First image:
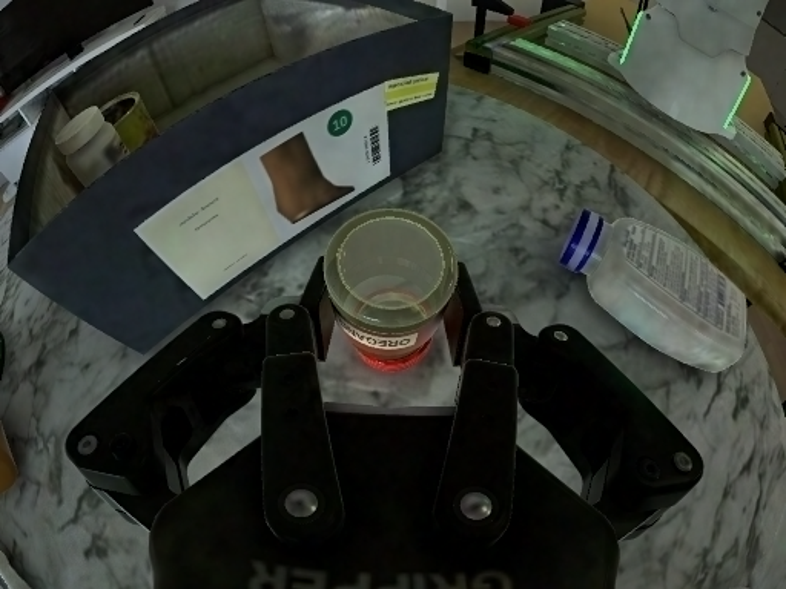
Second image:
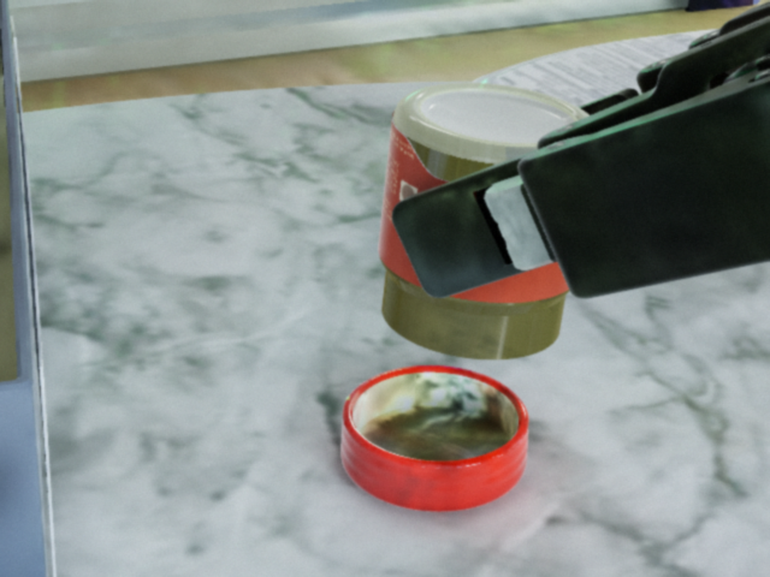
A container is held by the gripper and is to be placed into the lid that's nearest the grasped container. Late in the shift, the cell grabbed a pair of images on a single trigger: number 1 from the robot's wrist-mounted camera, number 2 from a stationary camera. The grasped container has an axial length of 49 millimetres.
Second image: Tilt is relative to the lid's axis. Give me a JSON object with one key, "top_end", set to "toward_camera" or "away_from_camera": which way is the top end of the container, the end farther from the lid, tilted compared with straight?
{"top_end": "away_from_camera"}
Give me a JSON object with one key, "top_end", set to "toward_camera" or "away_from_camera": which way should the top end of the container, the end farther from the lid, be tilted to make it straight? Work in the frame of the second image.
{"top_end": "toward_camera"}
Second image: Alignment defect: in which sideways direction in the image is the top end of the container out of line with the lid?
Right
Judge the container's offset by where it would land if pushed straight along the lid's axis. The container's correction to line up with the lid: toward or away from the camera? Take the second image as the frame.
Away
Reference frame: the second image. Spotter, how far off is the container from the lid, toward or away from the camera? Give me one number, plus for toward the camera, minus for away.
+4 mm
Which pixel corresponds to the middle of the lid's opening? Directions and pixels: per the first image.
(391, 324)
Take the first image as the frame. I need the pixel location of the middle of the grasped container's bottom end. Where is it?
(387, 315)
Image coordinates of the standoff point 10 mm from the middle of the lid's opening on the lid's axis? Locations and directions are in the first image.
(390, 316)
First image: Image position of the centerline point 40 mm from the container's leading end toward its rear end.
(390, 271)
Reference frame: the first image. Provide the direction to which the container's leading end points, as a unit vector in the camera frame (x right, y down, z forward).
[-0.04, 0.42, 0.91]
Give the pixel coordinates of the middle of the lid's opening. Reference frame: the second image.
(435, 412)
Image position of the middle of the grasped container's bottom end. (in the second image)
(470, 317)
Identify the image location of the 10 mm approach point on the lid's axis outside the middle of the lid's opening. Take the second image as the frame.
(437, 375)
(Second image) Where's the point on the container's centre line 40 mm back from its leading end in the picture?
(494, 150)
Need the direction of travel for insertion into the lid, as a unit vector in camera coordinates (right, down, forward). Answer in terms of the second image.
[-0.02, 0.88, 0.47]
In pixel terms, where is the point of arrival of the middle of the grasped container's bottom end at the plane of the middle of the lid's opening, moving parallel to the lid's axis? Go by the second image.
(464, 422)
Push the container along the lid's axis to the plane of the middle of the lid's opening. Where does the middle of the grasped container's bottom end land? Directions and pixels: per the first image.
(390, 338)
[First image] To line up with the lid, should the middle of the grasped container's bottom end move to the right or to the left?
Right
